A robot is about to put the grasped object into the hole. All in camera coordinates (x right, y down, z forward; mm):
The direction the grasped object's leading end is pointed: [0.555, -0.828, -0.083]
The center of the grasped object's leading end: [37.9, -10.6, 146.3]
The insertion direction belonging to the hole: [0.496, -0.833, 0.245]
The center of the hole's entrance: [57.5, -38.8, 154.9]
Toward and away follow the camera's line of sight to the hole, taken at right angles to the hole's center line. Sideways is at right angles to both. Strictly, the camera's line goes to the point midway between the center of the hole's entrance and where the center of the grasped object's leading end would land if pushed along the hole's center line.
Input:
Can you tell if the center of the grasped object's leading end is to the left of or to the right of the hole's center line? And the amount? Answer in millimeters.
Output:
left, 2 mm

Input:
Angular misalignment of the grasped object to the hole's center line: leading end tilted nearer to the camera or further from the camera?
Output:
nearer

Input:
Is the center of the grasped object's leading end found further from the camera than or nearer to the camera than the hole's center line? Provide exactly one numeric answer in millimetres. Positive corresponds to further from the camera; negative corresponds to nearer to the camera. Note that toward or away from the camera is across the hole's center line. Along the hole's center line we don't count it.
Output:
0

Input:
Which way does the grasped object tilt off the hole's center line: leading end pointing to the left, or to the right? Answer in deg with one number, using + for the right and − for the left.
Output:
7
